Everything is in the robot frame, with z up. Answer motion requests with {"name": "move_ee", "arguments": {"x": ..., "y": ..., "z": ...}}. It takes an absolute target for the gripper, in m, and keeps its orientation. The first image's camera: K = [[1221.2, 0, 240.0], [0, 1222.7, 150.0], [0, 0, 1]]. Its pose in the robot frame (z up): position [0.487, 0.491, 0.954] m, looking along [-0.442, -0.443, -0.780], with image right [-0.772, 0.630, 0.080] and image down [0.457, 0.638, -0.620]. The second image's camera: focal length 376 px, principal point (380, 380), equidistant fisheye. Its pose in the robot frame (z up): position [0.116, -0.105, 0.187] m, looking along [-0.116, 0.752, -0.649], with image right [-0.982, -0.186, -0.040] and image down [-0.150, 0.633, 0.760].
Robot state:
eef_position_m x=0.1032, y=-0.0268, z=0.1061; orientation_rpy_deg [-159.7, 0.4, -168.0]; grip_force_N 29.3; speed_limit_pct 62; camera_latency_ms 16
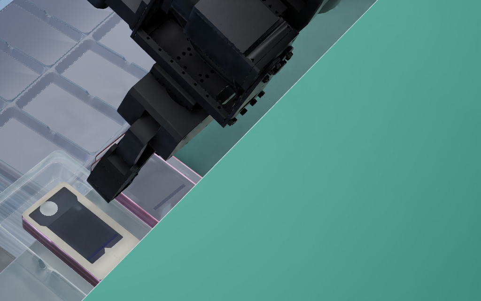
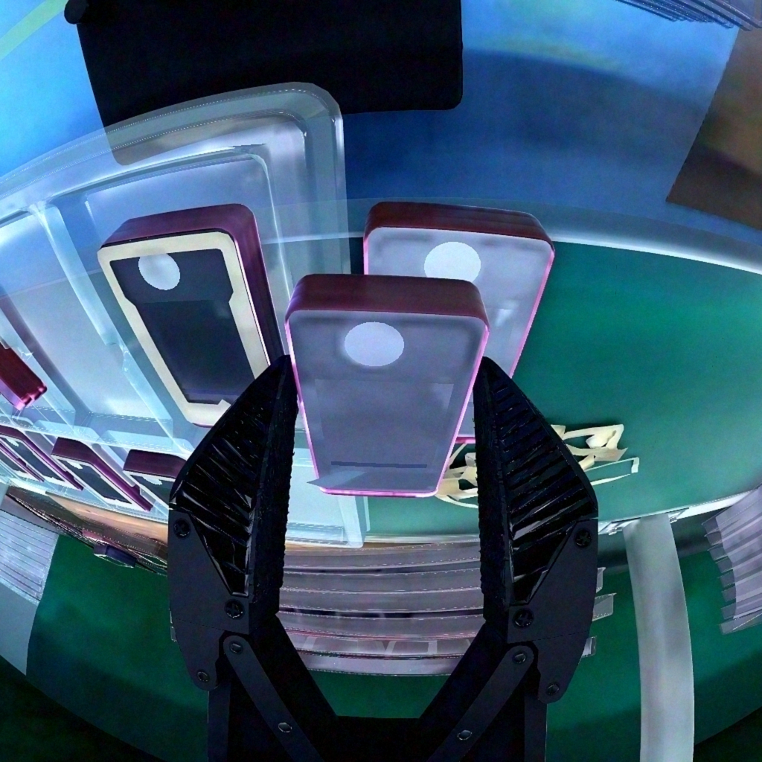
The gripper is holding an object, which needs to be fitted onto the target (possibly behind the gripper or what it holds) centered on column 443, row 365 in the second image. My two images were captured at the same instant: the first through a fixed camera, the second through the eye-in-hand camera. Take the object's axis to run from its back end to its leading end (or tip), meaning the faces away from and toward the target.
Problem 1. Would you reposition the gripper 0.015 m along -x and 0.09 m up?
{"name": "move_ee", "arguments": {"x": 0.0882, "y": -0.0268, "z": 0.1961}}
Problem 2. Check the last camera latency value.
16 ms
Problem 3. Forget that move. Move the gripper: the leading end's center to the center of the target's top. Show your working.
Now at x=0.1032, y=-0.0268, z=0.1061
Move by x=-0.0172, y=-0.0207, z=-0.0025
x: 0.1032 - 0.0172 = 0.0860
y: -0.0268 - 0.0207 = -0.0475
z: 0.1061 - 0.0025 = 0.1036
=> {"name": "move_ee", "arguments": {"x": 0.0860, "y": -0.0475, "z": 0.1036}}
